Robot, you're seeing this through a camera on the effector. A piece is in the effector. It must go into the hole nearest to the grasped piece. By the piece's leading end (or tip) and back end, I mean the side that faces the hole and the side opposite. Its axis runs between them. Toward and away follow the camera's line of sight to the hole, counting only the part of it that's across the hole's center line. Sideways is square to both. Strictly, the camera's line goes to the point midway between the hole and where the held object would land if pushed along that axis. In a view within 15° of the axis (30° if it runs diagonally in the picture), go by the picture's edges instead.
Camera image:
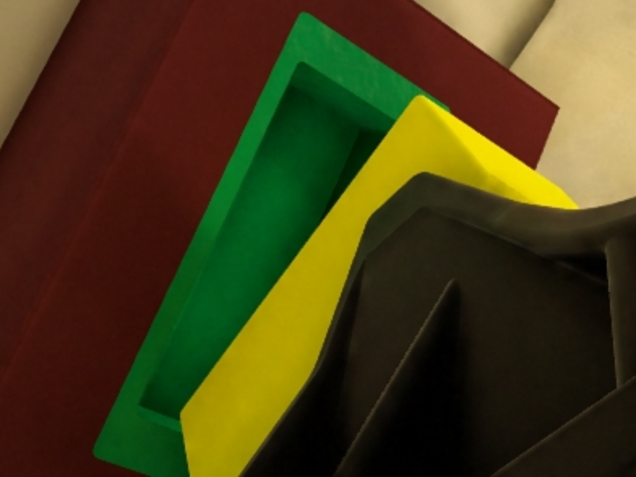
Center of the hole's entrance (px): (290, 264)
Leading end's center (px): (374, 298)
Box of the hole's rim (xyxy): [132, 59, 423, 469]
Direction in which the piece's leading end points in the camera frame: [-0.29, -0.26, 0.92]
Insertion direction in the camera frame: [-0.66, -0.03, 0.75]
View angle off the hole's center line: 36°
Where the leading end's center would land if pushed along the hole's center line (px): (283, 268)

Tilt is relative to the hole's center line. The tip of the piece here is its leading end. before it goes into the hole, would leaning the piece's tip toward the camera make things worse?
no

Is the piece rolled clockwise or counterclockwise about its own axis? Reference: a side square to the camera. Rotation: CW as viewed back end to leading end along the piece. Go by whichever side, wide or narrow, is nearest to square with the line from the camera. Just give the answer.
Counterclockwise

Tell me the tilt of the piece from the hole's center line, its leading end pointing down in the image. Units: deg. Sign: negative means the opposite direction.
-21

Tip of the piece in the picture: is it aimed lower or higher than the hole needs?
higher

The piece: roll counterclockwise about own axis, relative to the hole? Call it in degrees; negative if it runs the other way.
-2

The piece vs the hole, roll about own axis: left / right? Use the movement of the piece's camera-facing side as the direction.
Right

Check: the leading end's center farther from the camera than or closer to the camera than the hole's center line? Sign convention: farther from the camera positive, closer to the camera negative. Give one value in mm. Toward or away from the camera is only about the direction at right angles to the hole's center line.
-1
